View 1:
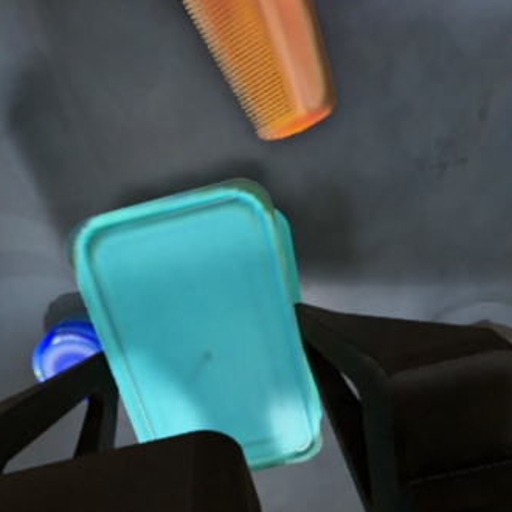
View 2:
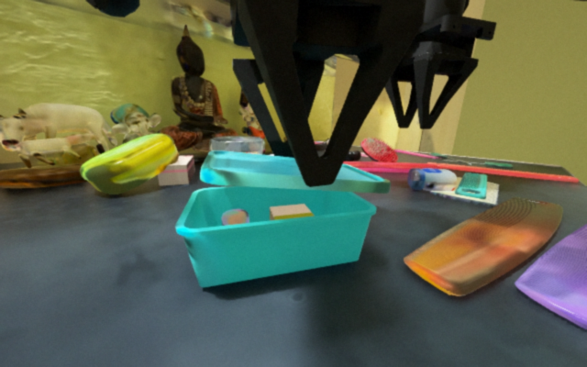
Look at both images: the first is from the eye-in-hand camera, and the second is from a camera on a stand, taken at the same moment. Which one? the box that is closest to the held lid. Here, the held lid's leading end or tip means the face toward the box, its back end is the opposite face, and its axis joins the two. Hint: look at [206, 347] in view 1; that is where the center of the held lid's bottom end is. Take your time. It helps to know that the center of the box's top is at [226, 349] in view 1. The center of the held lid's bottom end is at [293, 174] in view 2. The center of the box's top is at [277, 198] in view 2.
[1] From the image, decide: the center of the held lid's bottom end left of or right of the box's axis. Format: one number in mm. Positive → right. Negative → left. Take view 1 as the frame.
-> -8
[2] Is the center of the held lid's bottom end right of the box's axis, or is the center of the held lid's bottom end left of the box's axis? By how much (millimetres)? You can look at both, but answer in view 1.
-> 8 mm left
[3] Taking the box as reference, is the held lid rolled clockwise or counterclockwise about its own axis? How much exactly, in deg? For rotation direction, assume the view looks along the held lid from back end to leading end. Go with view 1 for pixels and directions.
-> 1° counterclockwise
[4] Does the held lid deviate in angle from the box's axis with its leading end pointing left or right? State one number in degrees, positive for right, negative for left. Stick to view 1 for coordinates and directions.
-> 2
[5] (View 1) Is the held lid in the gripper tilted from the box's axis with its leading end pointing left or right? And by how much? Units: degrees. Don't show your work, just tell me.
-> 2° right
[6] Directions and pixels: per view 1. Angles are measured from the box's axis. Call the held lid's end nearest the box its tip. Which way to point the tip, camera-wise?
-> Toward the camera.
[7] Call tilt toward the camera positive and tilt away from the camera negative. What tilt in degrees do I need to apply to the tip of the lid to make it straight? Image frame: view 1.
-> +7°
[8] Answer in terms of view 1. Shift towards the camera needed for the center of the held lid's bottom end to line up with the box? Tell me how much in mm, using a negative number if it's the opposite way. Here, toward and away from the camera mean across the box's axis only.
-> -10
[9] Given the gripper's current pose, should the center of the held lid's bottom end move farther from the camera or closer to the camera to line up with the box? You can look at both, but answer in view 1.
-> farther
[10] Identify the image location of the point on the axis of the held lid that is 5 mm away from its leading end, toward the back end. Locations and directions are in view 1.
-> [205, 353]
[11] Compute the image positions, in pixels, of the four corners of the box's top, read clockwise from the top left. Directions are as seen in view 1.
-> [97, 245], [285, 199], [324, 429], [182, 459]
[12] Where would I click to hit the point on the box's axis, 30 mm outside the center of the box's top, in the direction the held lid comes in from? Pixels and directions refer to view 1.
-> [229, 397]
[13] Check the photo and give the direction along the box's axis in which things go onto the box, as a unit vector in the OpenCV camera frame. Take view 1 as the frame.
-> [-0.05, -0.41, 0.91]
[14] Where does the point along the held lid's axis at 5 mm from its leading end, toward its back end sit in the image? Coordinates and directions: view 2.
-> [294, 166]
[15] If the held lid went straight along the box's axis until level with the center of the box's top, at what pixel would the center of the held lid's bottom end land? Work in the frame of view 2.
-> [293, 194]
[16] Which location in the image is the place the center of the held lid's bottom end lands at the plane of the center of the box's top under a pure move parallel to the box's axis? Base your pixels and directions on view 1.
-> [206, 328]
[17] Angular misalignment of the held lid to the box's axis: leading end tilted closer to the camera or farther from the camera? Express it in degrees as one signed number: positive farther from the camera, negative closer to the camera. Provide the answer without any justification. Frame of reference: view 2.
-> -2
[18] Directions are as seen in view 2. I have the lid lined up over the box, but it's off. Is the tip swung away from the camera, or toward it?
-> Toward the camera.
